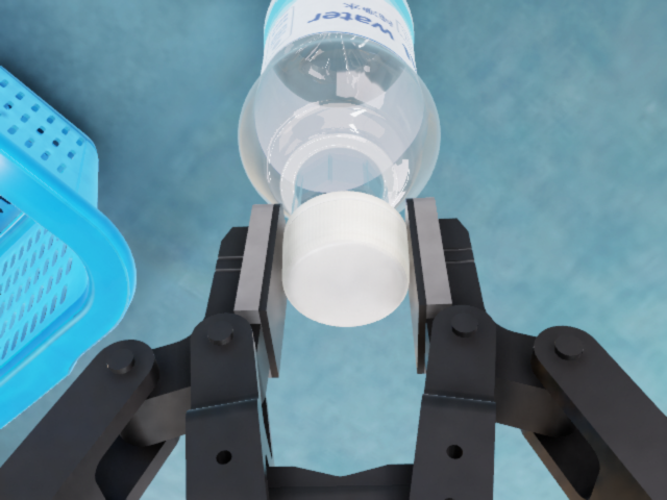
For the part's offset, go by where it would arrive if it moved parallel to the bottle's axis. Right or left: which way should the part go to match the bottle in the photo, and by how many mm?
Left, 2 mm

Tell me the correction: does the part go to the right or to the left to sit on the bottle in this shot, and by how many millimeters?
To the left, 2 millimeters

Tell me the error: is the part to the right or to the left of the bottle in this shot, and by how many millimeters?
To the right, 2 millimeters

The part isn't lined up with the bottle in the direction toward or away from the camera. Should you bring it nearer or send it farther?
Nearer

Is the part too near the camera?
No

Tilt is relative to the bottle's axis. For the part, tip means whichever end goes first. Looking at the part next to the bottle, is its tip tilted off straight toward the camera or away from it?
Its tip is tilted off toward the camera.

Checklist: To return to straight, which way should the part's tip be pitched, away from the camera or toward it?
The tip should be pitched 7° away from the camera.
